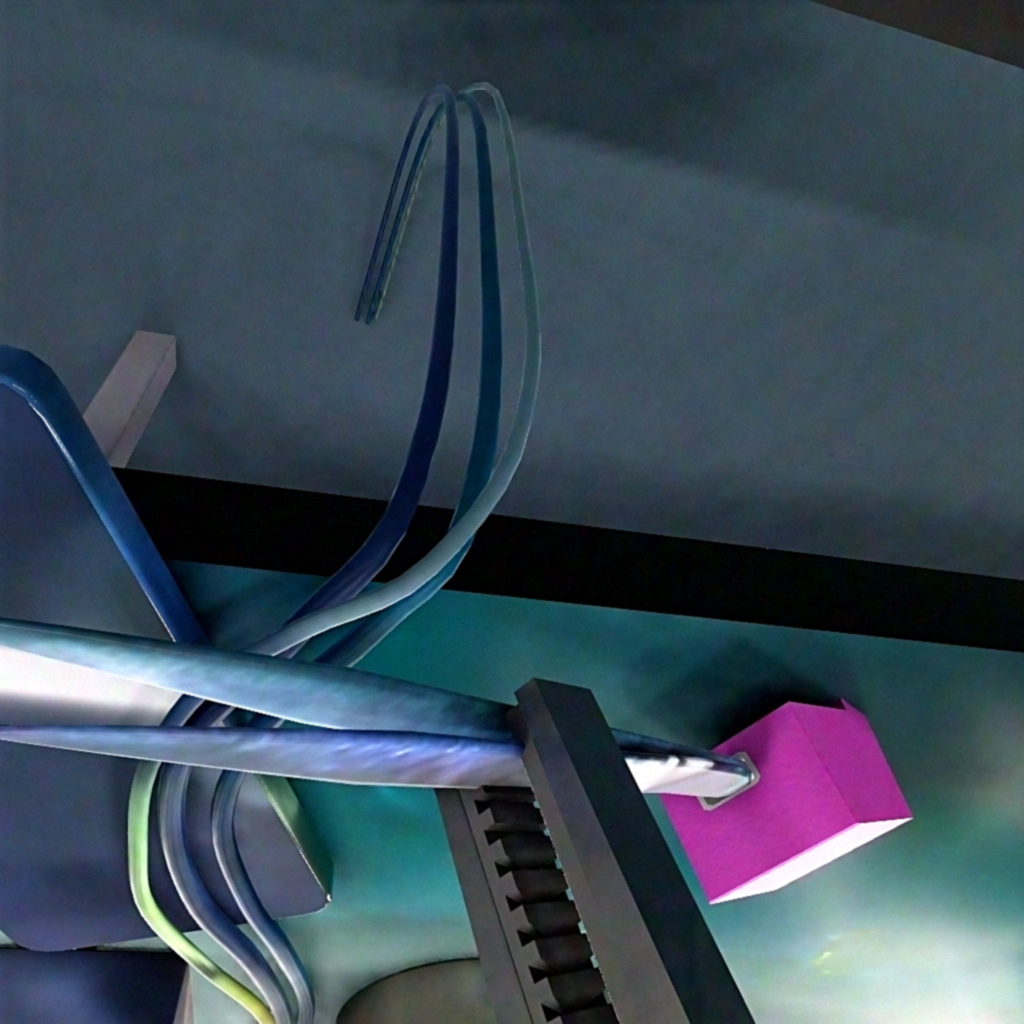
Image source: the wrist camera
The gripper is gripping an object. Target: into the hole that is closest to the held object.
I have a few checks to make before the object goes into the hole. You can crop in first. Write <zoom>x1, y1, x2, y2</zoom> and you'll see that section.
<zoom>620, 700, 840, 920</zoom>
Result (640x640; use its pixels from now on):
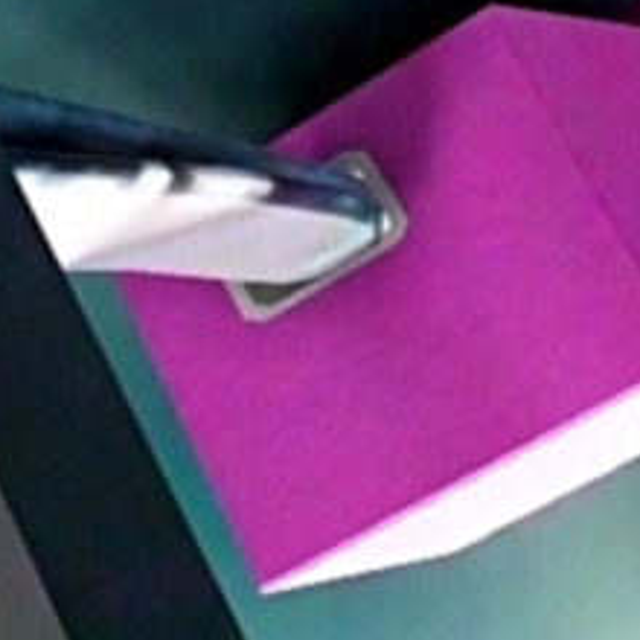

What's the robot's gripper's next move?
Tilt the object's back end 4° down in the image, pivoting on its leading end. Turn it 3° clockwise, as seen from its back end. Shift the object 4.3 mm away from the camera. Then slide it straight in.
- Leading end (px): [338, 234]
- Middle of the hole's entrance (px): [305, 236]
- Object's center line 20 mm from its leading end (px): [172, 212]
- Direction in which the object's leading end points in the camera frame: [0.66, 0.28, 0.70]
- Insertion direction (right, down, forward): [0.65, 0.22, 0.73]
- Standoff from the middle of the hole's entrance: 3.9 mm
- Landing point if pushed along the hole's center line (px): [367, 234]
